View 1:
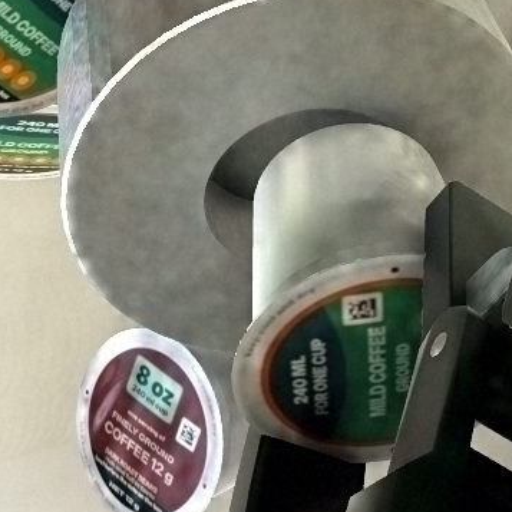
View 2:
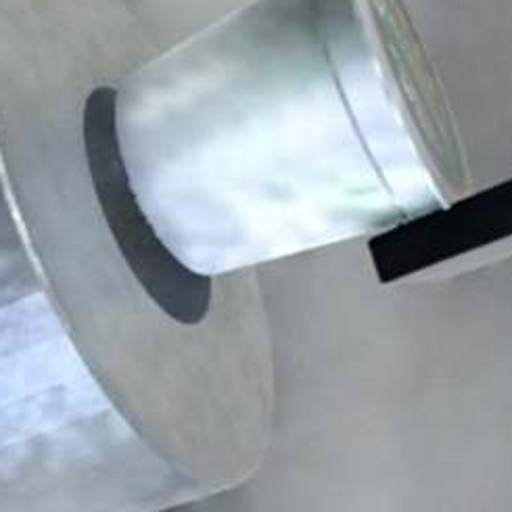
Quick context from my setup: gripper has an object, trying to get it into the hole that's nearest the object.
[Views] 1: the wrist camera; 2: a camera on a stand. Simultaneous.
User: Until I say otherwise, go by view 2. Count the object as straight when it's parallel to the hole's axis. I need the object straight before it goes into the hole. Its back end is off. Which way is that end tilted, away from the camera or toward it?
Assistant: Toward the camera.
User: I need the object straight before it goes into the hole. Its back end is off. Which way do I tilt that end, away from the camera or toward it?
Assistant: Away from the camera.
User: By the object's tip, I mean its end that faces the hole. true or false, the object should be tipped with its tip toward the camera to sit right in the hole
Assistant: true
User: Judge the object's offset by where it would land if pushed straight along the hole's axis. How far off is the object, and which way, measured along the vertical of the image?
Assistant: 3 mm toward the top
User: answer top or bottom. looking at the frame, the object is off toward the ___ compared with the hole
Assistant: top
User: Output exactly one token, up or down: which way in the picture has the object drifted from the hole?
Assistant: up
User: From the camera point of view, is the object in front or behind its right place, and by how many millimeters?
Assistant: Behind, 6 mm
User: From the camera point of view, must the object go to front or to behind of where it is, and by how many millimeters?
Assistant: To front, 6 mm
